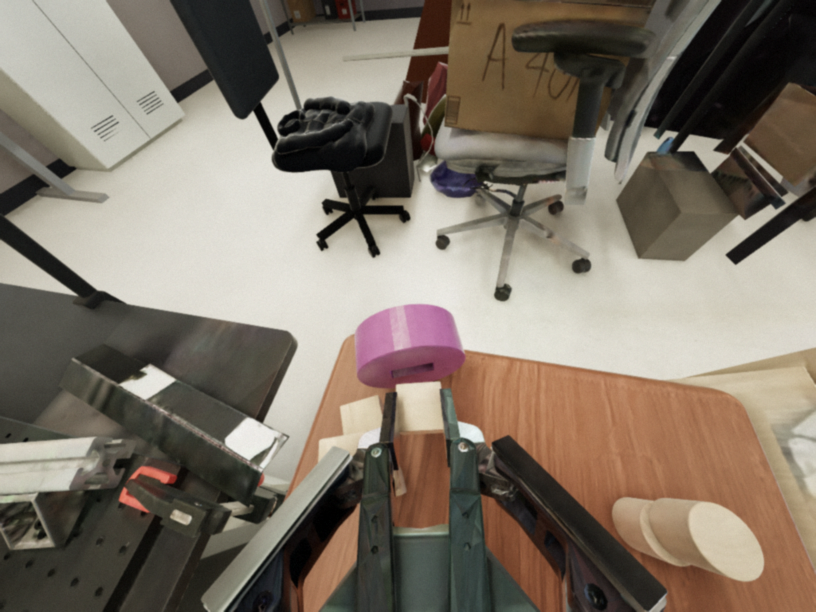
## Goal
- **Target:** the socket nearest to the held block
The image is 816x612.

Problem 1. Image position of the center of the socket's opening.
(412, 370)
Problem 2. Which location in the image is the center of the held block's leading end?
(418, 385)
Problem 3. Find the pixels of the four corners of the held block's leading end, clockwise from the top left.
(395, 384), (440, 380), (440, 387), (398, 390)
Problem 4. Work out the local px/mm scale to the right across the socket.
1.4
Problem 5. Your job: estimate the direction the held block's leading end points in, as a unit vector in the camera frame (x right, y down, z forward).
[-0.04, -0.83, 0.55]
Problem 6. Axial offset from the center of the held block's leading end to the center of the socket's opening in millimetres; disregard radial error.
11.9 mm
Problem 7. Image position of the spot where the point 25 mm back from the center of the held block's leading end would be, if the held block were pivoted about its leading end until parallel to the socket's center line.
(426, 424)
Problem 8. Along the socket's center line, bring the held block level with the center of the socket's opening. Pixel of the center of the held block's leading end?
(415, 369)
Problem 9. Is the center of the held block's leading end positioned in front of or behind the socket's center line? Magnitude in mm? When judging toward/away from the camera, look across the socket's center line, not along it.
in front, 2.0 mm
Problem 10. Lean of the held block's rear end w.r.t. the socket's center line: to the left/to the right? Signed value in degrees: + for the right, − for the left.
-7
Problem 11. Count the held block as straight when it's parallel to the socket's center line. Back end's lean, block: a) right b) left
b
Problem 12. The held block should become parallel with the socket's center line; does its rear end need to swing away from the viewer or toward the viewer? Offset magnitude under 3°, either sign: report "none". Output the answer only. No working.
none
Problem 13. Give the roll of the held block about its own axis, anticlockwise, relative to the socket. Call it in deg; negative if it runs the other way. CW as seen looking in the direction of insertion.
1
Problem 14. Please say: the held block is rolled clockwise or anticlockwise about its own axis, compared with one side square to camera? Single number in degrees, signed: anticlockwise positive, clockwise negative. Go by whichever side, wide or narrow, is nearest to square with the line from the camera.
3
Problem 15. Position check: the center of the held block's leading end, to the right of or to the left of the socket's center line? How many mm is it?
right, 2.4 mm
